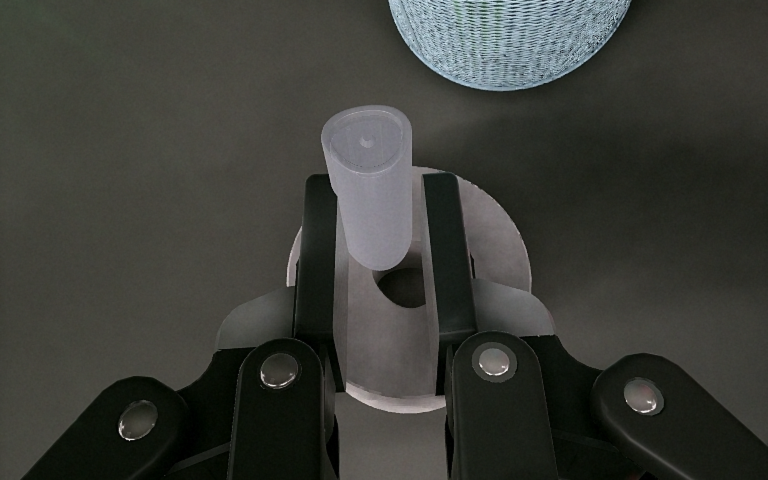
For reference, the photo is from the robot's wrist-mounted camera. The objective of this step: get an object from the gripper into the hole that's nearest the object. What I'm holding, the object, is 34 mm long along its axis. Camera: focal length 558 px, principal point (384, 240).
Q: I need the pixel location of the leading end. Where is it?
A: (378, 239)
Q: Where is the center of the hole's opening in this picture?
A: (408, 272)
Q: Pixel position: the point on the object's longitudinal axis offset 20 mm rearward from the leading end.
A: (372, 186)
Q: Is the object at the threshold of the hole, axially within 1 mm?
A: no
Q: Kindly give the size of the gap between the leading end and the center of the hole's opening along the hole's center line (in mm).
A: 16.2 mm
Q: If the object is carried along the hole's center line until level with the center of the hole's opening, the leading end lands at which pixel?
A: (381, 264)
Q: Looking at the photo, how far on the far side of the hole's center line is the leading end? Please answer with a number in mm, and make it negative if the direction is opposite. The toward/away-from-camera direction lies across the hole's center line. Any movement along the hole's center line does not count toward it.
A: +2.3
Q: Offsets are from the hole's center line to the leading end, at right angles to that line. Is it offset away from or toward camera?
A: Away
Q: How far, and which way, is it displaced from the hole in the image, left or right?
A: 6.6 mm left
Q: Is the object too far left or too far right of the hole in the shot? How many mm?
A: Left, 6.6 mm
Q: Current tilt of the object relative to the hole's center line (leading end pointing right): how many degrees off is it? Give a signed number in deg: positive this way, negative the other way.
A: +1
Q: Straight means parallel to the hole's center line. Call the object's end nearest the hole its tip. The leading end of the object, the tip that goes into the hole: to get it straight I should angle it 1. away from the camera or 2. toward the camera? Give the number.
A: 1
